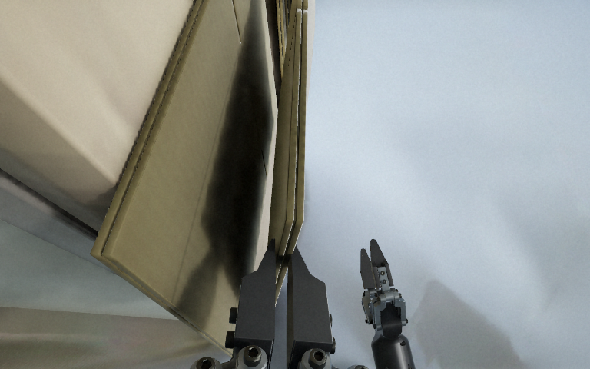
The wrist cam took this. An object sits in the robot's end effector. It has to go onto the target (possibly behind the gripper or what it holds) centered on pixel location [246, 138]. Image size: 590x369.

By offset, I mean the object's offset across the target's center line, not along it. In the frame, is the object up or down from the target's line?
It's down from the line in the frame.
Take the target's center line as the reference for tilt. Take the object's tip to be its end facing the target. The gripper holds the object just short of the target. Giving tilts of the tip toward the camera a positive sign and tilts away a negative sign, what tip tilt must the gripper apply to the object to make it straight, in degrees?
-9°
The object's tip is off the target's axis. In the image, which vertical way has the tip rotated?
Up
